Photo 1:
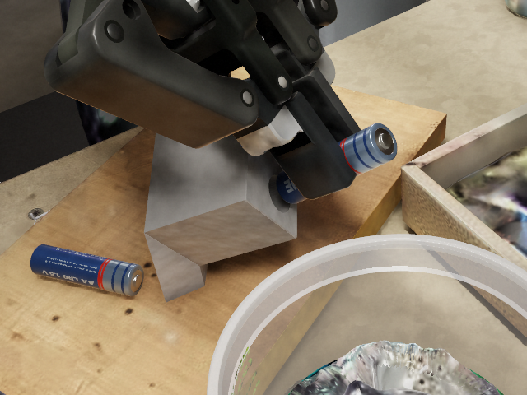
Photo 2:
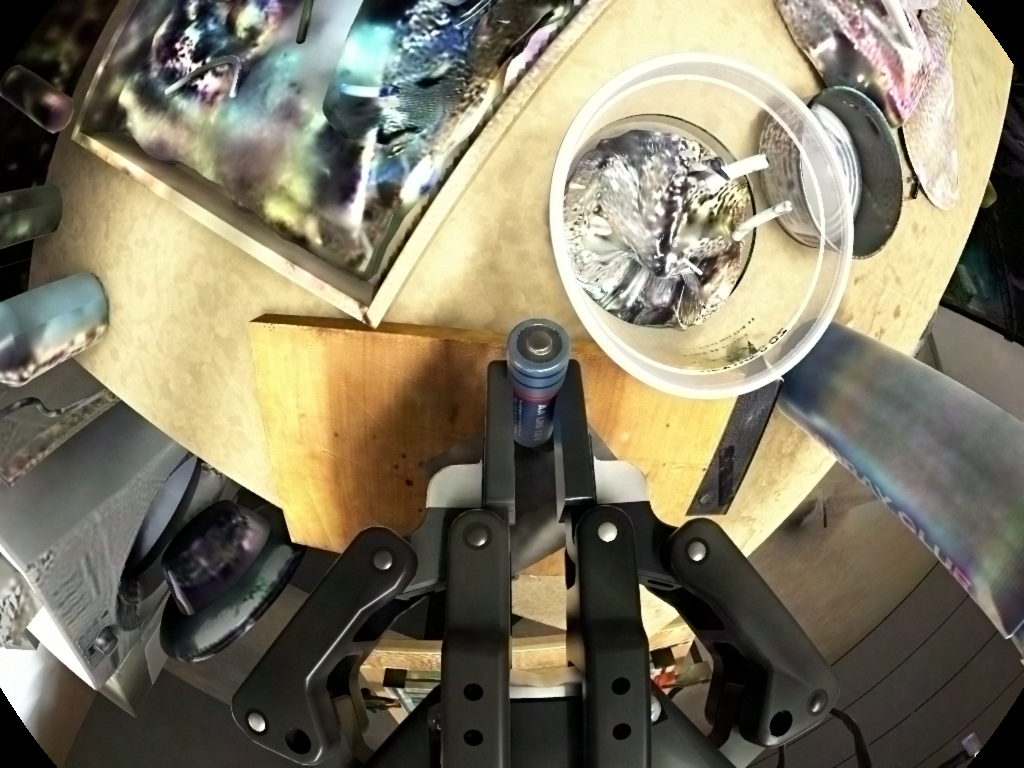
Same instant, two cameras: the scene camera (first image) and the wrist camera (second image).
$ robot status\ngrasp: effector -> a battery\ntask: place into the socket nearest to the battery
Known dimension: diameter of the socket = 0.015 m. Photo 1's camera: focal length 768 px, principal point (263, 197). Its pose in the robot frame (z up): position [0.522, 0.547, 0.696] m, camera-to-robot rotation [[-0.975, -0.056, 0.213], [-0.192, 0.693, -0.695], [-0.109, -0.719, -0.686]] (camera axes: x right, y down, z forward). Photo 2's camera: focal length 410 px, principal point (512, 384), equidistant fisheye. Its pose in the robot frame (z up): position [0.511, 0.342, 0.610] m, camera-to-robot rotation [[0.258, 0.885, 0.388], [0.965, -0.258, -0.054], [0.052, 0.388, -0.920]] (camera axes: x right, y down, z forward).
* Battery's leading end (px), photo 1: (288, 187)
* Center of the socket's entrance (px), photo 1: (279, 193)
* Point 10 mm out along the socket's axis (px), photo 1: (302, 186)
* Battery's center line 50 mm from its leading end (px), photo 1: (386, 140)
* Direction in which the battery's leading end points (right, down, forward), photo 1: [-0.63, 0.31, 0.71]
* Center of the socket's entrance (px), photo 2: (546, 431)
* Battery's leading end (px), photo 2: (531, 427)
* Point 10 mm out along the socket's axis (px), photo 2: (541, 414)
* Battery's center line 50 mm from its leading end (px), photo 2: (539, 341)
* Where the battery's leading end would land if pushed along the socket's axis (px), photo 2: (532, 431)
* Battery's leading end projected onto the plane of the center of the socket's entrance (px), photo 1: (283, 189)
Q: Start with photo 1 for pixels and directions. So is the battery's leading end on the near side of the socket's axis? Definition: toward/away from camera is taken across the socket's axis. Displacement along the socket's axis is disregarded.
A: No
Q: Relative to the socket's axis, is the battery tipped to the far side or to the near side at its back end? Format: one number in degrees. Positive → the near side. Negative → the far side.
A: +16
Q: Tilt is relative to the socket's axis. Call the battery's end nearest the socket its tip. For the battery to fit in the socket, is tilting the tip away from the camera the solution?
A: No
